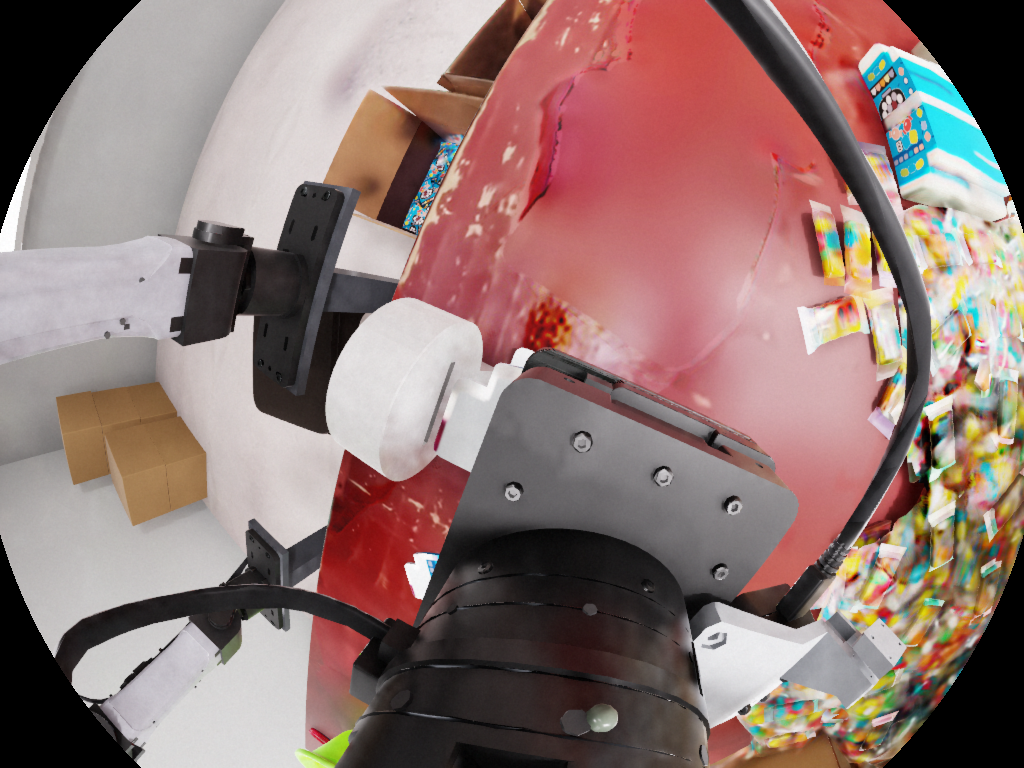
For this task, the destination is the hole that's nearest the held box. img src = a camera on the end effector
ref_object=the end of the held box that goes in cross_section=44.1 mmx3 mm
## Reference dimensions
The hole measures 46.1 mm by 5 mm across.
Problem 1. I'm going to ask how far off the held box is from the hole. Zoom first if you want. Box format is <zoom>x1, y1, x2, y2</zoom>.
<zoom>330, 310, 530, 510</zoom>
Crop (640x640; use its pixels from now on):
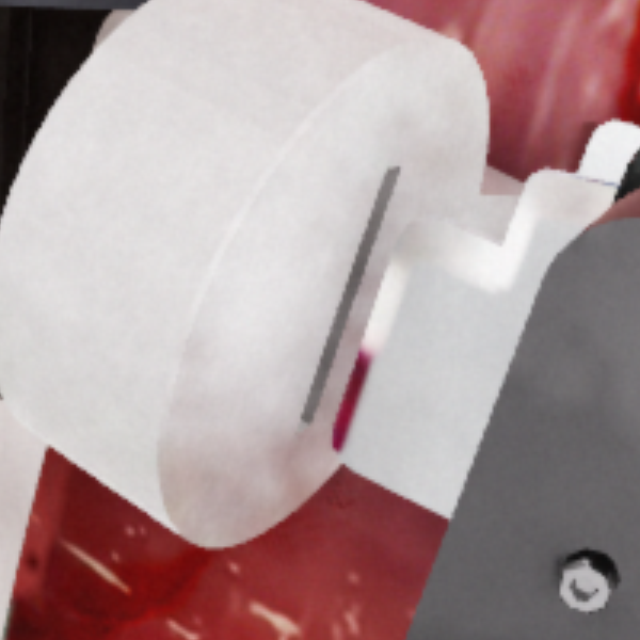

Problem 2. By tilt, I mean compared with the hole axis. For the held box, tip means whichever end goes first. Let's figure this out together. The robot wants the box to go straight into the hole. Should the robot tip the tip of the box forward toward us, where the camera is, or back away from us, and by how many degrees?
Back away from us, 5 degrees.

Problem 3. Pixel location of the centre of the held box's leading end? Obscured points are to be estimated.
(366, 334)

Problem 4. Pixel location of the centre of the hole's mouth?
(346, 304)

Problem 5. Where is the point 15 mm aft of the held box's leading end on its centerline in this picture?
(453, 376)

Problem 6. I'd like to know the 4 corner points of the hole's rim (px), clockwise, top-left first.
(386, 168), (402, 165), (311, 425), (295, 434)

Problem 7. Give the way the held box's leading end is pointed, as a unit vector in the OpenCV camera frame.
[-0.91, -0.40, 0.13]

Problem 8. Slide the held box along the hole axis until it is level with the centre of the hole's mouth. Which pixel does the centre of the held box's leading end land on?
(338, 319)

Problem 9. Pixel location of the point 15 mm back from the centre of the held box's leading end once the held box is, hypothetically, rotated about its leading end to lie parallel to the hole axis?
(449, 379)
